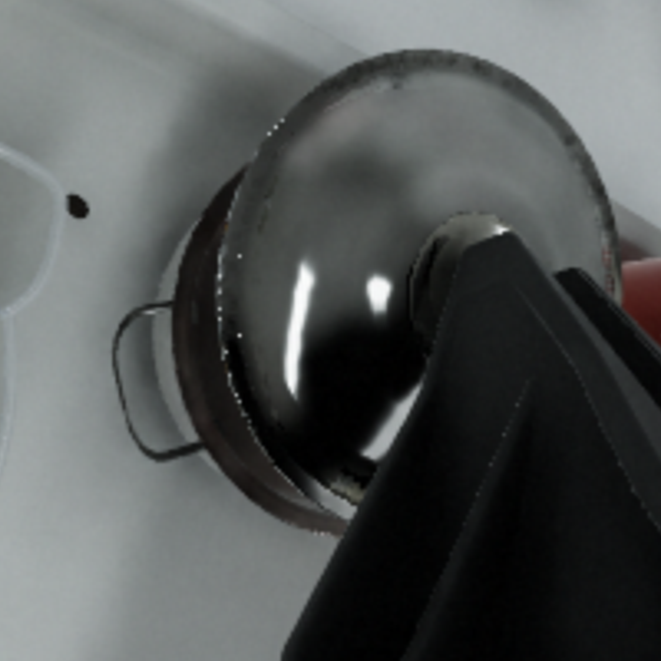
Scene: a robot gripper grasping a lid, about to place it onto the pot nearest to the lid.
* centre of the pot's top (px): [371, 332]
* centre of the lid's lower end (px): [452, 294]
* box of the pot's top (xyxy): [171, 128, 527, 538]
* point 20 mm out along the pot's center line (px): [417, 326]
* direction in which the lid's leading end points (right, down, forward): [-0.65, -0.03, 0.76]
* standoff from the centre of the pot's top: 45.5 mm
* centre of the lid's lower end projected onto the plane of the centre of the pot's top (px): [337, 312]

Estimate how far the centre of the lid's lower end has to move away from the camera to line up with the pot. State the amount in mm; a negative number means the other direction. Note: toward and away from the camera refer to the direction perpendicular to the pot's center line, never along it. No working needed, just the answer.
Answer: +8.3

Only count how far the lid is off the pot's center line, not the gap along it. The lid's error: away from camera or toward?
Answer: Toward the camera.

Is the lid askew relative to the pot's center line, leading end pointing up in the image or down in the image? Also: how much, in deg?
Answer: up, 7°

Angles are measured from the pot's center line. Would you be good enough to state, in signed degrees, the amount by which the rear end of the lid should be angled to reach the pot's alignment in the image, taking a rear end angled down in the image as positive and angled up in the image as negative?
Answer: -7°

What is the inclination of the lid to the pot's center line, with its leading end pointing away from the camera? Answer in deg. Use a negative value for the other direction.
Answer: +1
